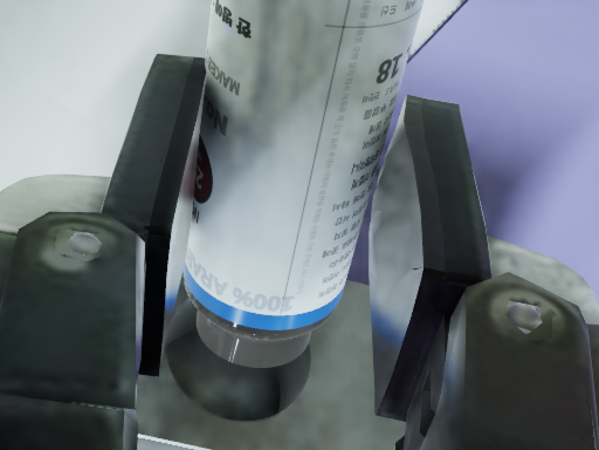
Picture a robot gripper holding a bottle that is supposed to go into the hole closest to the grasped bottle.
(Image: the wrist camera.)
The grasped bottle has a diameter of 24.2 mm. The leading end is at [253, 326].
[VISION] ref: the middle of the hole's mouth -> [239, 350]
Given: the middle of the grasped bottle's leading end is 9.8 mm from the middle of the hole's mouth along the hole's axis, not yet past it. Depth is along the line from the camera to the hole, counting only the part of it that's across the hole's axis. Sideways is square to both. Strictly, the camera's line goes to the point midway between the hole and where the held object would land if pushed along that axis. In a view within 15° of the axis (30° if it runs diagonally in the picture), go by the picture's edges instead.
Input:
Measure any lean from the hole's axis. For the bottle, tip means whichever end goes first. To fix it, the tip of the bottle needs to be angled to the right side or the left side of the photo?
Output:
It needs to be angled to the left side.

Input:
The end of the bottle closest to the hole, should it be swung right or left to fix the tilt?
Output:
It should be swung left.

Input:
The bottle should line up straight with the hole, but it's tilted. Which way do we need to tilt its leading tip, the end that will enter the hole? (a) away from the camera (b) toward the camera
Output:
a

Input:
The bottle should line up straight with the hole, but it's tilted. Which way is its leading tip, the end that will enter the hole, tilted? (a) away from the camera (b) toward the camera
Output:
b

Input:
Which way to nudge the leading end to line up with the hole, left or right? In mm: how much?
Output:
0.0 mm
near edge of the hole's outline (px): [204, 409]
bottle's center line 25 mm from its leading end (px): [278, 196]
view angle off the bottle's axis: 47°
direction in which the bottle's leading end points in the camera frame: [-0.11, 0.71, 0.70]
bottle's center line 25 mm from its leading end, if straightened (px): [298, 248]
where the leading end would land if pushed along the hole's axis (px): [239, 350]
